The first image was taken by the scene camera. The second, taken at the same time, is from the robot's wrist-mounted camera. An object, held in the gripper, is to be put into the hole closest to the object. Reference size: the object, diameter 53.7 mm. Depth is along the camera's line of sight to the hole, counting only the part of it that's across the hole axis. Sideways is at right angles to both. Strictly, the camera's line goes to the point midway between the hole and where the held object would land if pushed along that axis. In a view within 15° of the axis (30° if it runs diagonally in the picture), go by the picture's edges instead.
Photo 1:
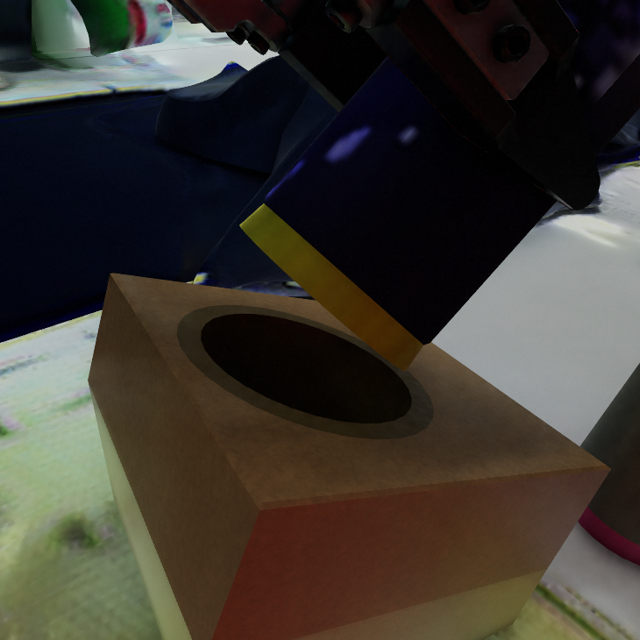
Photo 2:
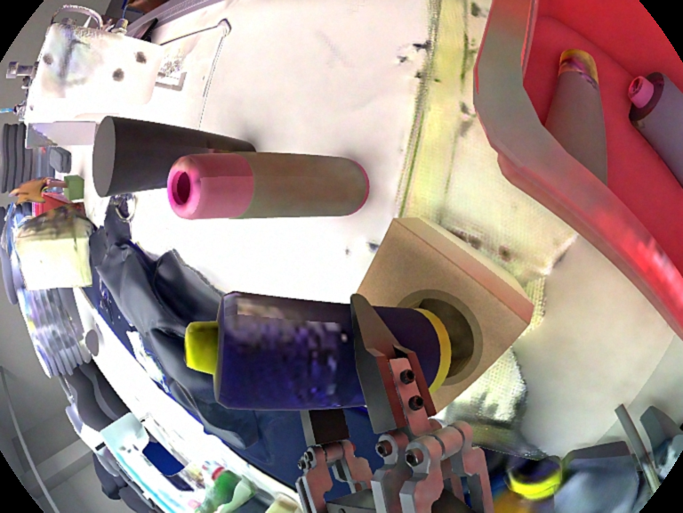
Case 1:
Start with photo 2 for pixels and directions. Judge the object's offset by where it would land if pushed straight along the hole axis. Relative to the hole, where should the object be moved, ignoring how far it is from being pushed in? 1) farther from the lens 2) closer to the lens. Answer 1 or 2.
2
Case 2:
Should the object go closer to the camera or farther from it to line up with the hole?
Closer
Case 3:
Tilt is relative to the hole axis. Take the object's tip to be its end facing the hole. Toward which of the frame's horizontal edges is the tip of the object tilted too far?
Toward the bottom edge
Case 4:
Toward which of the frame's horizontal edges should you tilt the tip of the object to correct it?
Toward the top edge
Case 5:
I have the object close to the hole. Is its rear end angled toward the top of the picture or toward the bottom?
Top
